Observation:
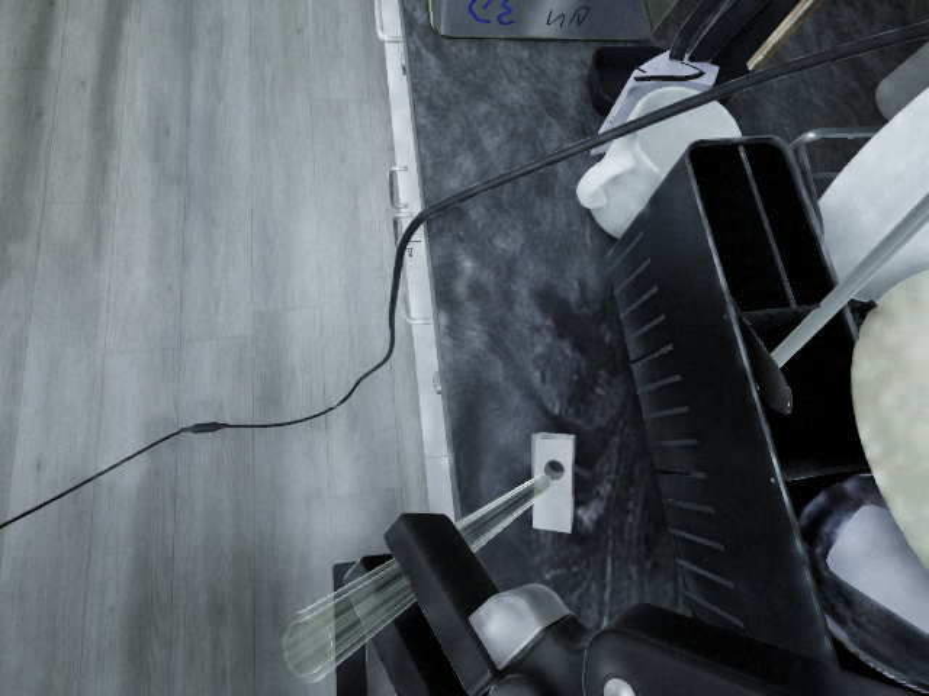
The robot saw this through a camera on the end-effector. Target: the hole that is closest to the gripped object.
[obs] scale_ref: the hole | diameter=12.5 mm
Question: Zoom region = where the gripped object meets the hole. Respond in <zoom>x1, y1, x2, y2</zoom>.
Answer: <zoom>480, 400, 630, 550</zoom>
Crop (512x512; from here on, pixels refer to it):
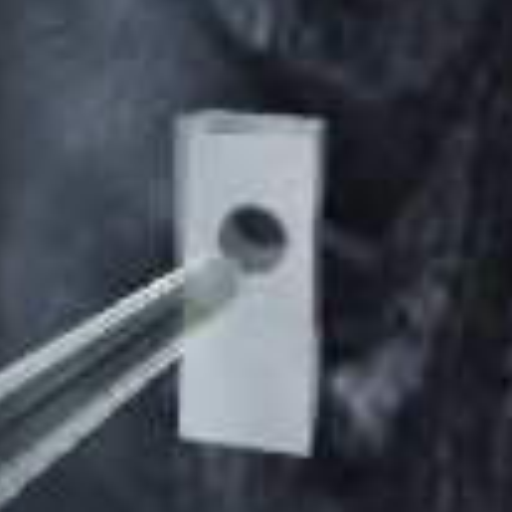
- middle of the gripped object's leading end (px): x=219, y=281
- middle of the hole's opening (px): x=252, y=239
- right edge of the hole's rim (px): x=287, y=241
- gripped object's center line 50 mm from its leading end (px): x=156, y=324
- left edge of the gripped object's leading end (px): x=190, y=279
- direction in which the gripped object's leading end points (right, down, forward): [0.35, 0.16, 0.92]
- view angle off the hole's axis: 11°
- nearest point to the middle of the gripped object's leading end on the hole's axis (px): x=246, y=250
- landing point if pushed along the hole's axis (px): x=226, y=269
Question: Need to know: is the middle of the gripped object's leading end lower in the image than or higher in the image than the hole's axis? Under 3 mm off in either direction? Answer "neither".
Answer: lower
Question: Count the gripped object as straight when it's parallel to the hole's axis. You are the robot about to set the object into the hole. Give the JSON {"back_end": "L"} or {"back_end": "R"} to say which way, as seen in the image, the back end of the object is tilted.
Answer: {"back_end": "L"}
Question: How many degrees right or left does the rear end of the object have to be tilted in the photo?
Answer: 4° right.
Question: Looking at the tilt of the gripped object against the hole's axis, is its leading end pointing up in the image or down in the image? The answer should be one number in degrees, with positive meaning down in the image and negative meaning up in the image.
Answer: 4
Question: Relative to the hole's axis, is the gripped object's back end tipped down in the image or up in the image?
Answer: up
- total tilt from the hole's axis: 6°
